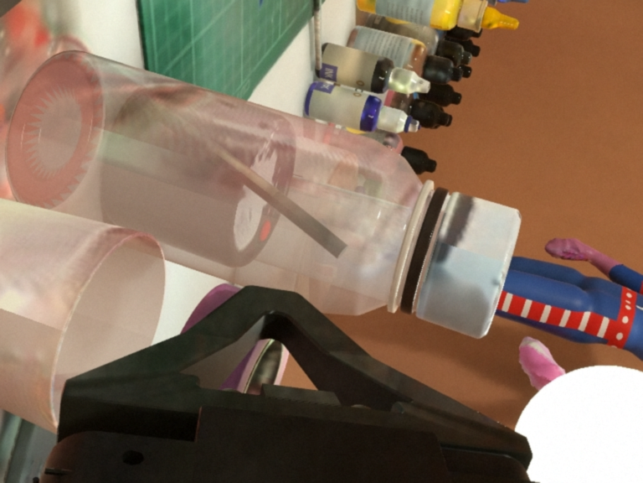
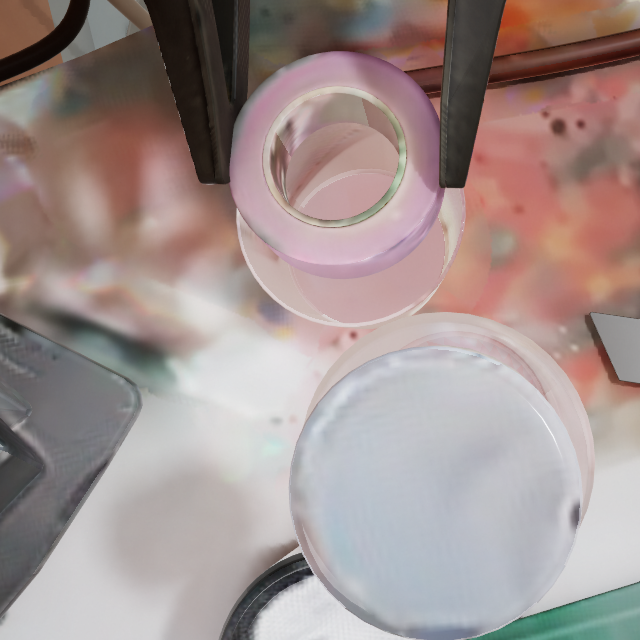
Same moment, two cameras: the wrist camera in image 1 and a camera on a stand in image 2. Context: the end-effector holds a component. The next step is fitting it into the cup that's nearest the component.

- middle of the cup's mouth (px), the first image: (114, 335)
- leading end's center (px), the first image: (197, 364)
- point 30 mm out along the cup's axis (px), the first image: (221, 372)
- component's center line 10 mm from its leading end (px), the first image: (233, 378)
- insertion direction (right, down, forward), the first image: [-0.94, -0.29, 0.19]
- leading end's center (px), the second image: (344, 180)
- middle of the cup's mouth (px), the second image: (348, 212)
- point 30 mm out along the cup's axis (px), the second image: (334, 182)
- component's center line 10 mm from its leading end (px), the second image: (338, 166)
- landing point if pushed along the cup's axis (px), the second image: (354, 204)
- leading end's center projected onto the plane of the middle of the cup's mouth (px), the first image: (111, 334)
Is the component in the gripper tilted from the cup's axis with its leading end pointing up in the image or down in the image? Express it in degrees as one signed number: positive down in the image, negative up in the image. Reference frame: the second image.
2
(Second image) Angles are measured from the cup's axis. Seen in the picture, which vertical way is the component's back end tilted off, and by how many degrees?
Up, 2°
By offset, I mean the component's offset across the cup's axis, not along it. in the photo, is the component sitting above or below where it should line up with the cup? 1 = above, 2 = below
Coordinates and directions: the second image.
1
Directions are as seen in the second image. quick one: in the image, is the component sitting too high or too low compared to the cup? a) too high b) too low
a
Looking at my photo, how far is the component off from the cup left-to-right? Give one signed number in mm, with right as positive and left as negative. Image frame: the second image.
+1.5 mm
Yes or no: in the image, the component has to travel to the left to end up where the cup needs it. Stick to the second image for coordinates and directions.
Yes
